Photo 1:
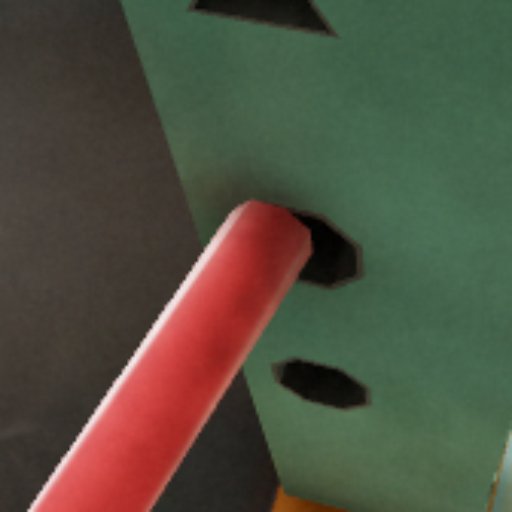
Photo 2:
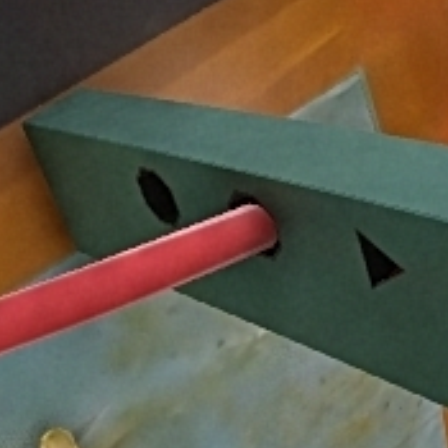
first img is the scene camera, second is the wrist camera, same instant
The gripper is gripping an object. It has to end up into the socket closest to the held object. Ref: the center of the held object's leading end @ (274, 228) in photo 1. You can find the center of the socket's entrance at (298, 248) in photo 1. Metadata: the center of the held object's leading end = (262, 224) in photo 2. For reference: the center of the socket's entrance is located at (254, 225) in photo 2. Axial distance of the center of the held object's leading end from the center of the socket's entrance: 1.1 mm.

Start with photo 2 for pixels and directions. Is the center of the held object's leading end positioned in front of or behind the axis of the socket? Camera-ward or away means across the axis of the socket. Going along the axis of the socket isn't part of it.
in front
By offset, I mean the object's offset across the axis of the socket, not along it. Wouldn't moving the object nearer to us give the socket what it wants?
No
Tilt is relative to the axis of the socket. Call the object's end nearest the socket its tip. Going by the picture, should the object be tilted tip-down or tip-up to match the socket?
tip-up
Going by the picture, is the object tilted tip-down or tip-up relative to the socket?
tip-down
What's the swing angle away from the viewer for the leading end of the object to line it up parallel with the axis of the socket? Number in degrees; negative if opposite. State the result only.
-5
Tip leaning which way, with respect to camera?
Away from the camera.
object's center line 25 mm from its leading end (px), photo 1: (160, 430)
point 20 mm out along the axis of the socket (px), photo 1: (241, 411)
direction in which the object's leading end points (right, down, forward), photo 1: [0.41, -0.84, 0.35]
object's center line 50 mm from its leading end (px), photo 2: (39, 330)
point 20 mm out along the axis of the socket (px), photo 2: (176, 278)
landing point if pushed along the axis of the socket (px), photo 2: (266, 221)
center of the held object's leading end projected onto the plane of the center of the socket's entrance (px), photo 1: (277, 219)
